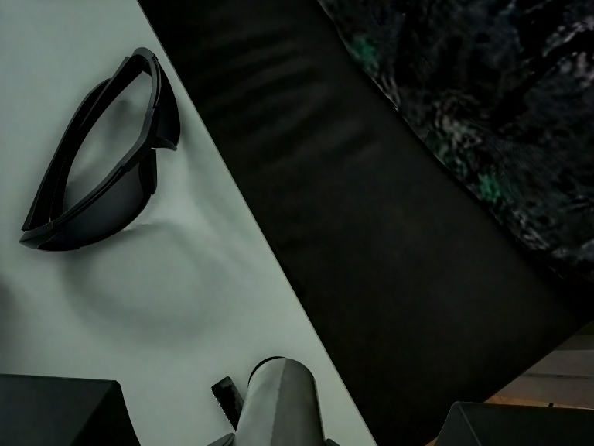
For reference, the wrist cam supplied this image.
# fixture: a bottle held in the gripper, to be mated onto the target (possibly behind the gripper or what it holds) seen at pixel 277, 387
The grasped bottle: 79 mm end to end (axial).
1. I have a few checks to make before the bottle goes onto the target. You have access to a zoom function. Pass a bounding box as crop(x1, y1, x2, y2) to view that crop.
crop(200, 306, 340, 446)
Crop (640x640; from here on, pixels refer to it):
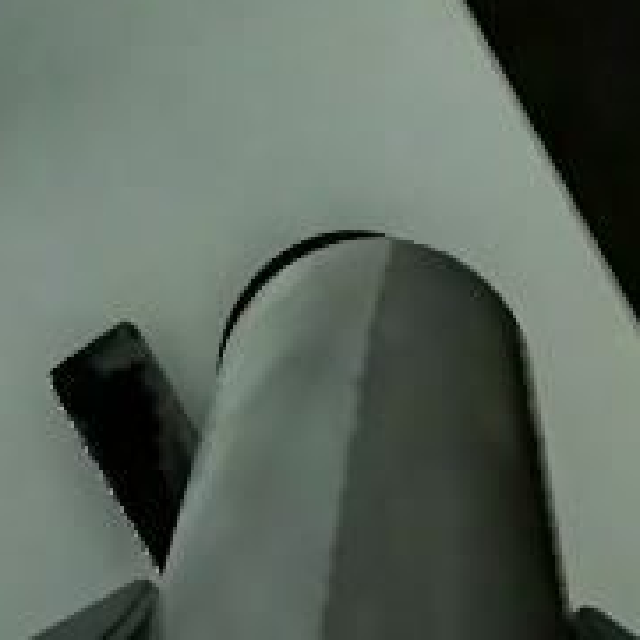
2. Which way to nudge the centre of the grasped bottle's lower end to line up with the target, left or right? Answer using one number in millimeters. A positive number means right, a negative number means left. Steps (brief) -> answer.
Leading end at (376, 398), target at (351, 370)
Gap along the axis ≈ 43.7 mm
Pushed straight on, it lands at (312, 370)
Its miss has a component of 38.5 px left
Scale that way ≈ 8.06 px/mm
Offset = 38.5 / 8.06 = 4.8 mm
So: 4.8
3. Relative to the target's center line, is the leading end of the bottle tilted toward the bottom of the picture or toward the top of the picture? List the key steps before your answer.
Leading end at (376, 398)
30 mm back along its center line: (368, 546)
If it were straight, that would be at (440, 425)
The difference has a component of 122.2 px toward the bottom of the picture
At about 12.99 px/mm, that's 122.2 / 12.99 = 9.4 mm
Its back end leans asin(9.4 / 30) = 18° that way, so its leading end points toward the top of the picture
So: up
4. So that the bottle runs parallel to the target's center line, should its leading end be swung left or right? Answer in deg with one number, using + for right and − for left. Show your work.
Leading end at (376, 398)
30 mm back along its center line: (368, 546)
If it were straight, that would be at (440, 425)
The difference has a component of 66.1 px left
At about 11.6 px/mm, that's 66.1 / 11.6 = 5.7 mm
Its back end leans asin(5.7 / 30) = 11° that way, so its leading end points right
So: -11
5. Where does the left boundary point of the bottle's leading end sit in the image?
(217, 388)
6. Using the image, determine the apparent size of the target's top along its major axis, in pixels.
289
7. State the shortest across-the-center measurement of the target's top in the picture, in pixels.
259
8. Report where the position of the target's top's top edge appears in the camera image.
(353, 229)
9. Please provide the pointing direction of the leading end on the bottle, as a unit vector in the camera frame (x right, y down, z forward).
[-0.01, 0.01, 1.00]
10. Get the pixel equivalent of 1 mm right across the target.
8.0
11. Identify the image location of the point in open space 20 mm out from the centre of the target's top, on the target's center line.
(380, 381)
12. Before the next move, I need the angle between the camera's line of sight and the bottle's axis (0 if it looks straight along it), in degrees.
22
